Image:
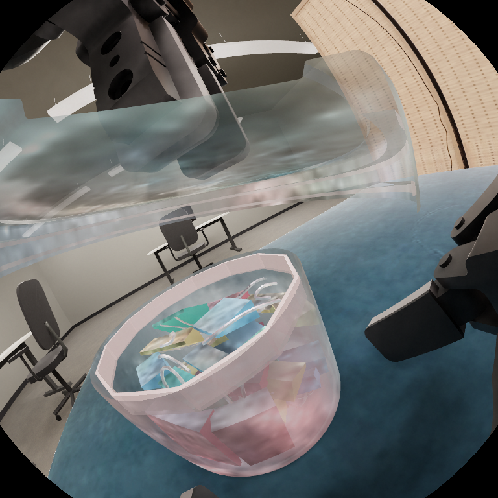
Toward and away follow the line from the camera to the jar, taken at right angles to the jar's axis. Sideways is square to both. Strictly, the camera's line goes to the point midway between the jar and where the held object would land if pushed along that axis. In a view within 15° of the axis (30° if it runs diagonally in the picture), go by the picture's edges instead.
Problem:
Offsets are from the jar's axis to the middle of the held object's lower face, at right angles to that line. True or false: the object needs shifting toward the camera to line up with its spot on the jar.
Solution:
False
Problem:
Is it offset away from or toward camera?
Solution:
Toward
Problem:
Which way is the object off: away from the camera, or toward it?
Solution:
toward
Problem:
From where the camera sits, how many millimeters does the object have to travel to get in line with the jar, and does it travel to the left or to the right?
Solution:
11.0 mm, to the left
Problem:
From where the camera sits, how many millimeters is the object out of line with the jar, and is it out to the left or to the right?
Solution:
11.0 mm, to the right
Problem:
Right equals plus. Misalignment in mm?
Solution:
11.0 mm
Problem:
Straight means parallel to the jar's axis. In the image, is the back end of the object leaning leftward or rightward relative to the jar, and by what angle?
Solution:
Rightward, 15°
